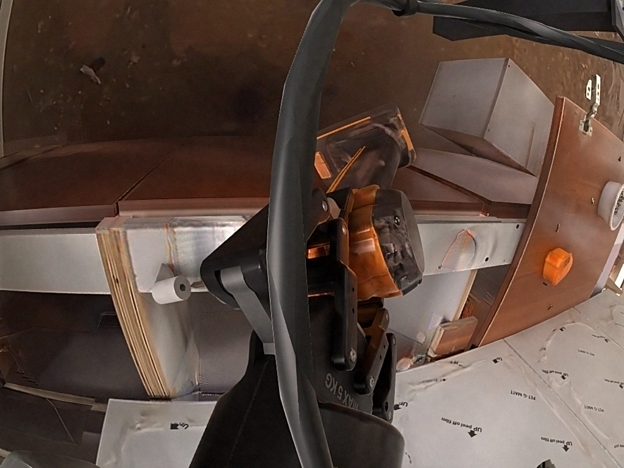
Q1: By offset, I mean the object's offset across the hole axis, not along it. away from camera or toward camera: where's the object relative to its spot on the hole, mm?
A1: away from camera, 8.1 mm

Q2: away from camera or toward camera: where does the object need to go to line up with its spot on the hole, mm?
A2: toward camera, 8.1 mm

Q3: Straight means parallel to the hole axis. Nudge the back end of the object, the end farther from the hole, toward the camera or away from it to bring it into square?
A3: Away from it
